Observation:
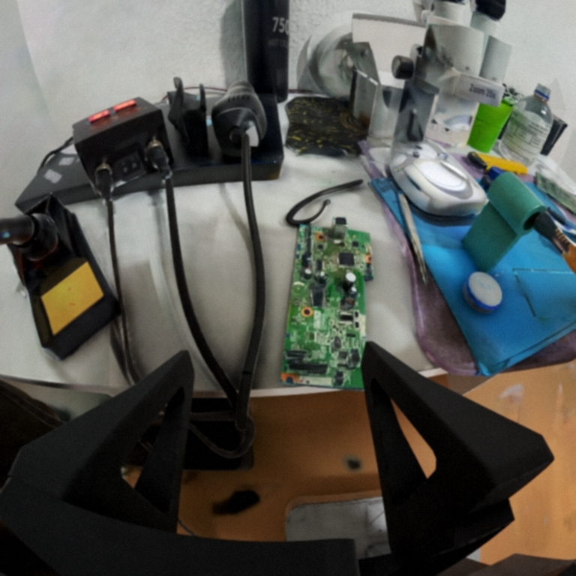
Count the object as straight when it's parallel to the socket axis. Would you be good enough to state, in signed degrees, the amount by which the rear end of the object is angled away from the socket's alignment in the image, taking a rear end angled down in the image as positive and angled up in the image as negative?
-5°
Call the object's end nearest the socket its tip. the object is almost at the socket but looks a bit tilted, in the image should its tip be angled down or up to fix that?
its tip should be angled up.
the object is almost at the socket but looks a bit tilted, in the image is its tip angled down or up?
its tip is angled down.
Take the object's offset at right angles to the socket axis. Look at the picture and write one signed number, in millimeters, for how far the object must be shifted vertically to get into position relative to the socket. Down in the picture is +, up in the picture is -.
+6 mm
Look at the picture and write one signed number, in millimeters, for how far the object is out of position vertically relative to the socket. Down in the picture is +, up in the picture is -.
-6 mm
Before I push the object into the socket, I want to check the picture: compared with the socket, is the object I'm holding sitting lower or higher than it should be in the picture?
higher
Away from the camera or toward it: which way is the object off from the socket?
toward
